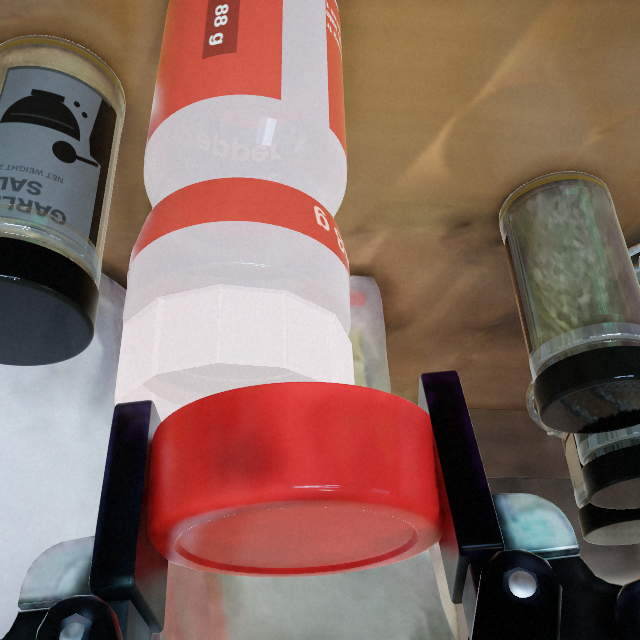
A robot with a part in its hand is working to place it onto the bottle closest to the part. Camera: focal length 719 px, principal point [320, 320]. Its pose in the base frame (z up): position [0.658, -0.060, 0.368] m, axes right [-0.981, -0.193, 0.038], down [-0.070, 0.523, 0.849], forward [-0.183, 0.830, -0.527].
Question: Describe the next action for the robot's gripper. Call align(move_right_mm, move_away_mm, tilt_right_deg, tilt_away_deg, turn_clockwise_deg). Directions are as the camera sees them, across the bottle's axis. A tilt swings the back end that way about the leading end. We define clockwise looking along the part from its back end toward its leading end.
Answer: align(-11.9, 2.3, 0, 0, 0)

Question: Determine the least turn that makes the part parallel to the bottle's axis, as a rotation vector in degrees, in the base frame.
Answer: [0, 0, 0]

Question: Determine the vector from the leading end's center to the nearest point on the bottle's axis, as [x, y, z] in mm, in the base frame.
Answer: [11.5, 3.8, 0.0]

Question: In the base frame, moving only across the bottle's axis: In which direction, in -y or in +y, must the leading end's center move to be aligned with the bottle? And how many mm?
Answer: +y, 3.8 mm

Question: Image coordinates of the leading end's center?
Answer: [296, 444]

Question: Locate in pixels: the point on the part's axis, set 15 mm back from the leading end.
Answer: [297, 521]

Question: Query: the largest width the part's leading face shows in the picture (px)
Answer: 284 px

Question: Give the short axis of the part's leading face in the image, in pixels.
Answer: 109 px

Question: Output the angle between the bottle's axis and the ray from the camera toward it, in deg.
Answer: 66 degrees

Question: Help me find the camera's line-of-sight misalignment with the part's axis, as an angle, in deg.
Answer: 68 degrees

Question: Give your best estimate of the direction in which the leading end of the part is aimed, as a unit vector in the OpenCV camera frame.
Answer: [-0.04, -0.85, 0.53]

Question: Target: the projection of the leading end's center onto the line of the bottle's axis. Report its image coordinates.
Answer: [234, 449]

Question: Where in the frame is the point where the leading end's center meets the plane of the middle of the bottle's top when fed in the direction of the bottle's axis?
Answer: [295, 411]
